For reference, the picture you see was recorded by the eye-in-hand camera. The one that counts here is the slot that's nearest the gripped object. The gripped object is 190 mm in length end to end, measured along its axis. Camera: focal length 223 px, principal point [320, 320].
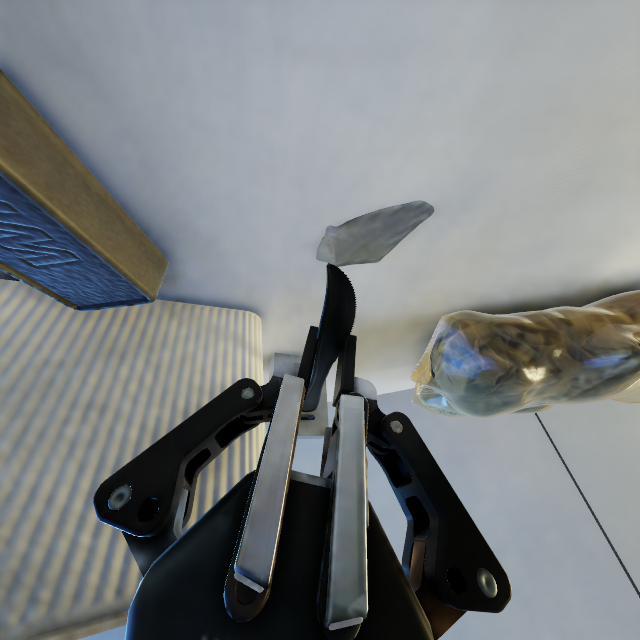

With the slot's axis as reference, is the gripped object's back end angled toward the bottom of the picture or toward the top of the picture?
up
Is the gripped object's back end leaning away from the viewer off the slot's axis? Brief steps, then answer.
Leading end at [306, 411]
50 mm back along its center line: [311, 393]
If it were straight, that would be at [325, 399]
The difference has a component of 8.7 px toward the viewer
At about 1.03 px/mm, that's 8.7 / 1.03 = 8.4 mm
Its back end leans asin(8.4 / 50) = 10° that way, so its leading end points away from the viewer
So: no
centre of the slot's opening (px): [305, 417]
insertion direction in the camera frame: [-0.38, 0.52, 0.76]
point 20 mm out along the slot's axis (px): [312, 413]
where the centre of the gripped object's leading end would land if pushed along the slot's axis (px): [303, 413]
